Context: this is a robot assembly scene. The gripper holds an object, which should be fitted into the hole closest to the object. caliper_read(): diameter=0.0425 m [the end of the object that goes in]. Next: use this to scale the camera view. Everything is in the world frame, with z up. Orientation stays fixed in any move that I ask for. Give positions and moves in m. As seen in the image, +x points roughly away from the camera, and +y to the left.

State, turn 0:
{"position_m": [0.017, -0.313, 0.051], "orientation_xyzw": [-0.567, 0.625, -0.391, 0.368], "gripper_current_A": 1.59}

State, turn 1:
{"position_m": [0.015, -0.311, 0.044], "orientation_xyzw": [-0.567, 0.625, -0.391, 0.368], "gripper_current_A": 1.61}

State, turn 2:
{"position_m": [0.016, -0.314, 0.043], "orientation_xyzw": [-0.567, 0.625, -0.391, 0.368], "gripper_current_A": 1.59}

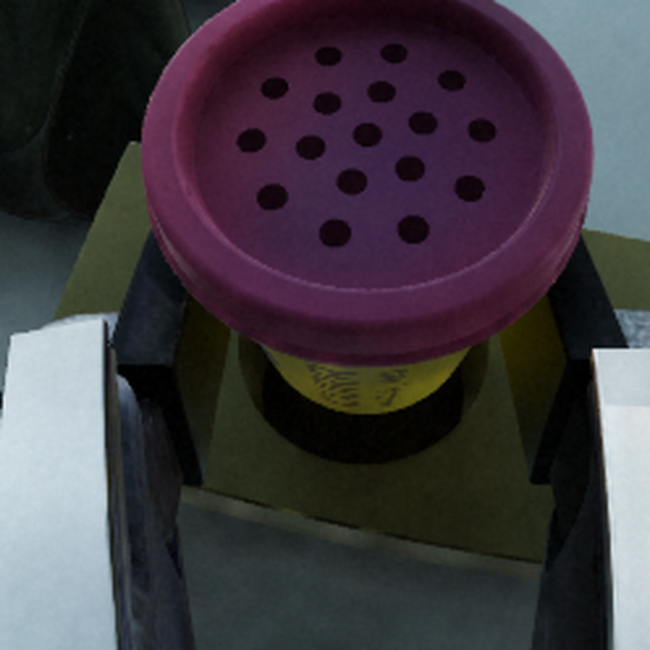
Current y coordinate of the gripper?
-0.314 m
